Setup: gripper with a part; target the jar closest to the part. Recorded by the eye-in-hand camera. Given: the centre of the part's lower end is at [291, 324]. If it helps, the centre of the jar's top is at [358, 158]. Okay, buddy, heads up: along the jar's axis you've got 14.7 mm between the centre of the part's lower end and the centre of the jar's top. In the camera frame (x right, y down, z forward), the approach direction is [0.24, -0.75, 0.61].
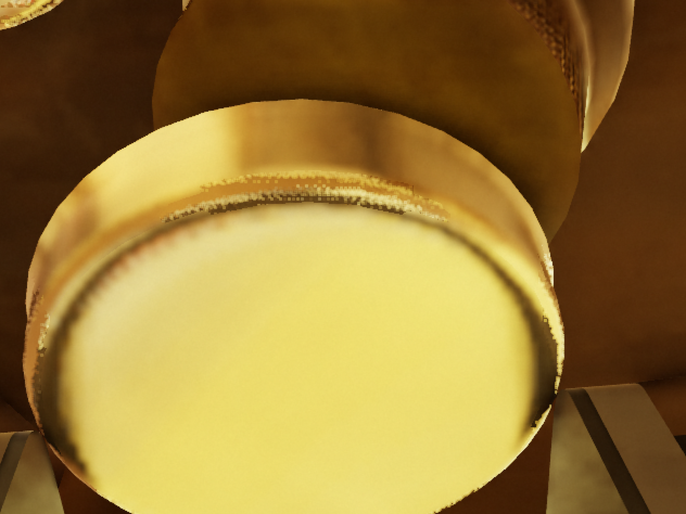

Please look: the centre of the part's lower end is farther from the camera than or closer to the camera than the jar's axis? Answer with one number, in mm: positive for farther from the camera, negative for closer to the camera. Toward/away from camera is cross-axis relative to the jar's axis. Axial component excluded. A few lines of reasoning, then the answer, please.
Leading end at [291, 324], jar at [358, 158]
Gap along the axis ≈ 14.7 mm
Pushed straight on, it lands at [324, 230]
Its miss has a component of 78.9 px farther from the camera
Scale that way ≈ 7.57 px/mm
Offset = 78.9 / 7.57 = 10.4 mm
Answer: 10.4
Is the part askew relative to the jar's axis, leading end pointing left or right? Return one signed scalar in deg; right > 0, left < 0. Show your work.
Leading end at [291, 324]
10 mm back along its center line: [296, 399]
If it were straight, that would be at [266, 399]
The difference has a component of 29.0 px right
At about 10.75 px/mm, that's 29.0 / 10.75 = 2.7 mm
Its back end leans asin(2.7 / 10) = 16° that way, so its leading end points left
Answer: -16
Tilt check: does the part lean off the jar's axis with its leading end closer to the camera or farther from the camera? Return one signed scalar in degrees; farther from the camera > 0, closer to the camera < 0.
5
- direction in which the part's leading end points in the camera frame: [-0.05, -0.76, 0.65]
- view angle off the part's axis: 44 degrees
